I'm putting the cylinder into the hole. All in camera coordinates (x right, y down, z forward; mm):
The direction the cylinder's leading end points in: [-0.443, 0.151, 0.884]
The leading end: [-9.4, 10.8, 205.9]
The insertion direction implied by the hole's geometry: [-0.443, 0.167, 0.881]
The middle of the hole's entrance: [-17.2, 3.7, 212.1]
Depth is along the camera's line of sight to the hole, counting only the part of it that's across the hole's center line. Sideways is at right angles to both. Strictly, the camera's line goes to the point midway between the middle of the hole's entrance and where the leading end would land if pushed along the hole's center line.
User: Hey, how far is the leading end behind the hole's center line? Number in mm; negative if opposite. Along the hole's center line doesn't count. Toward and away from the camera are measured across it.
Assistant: +1
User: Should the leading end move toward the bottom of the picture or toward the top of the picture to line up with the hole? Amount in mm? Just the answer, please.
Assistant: Up, 9 mm
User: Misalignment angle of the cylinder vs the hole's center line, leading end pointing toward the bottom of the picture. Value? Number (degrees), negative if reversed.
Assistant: -1
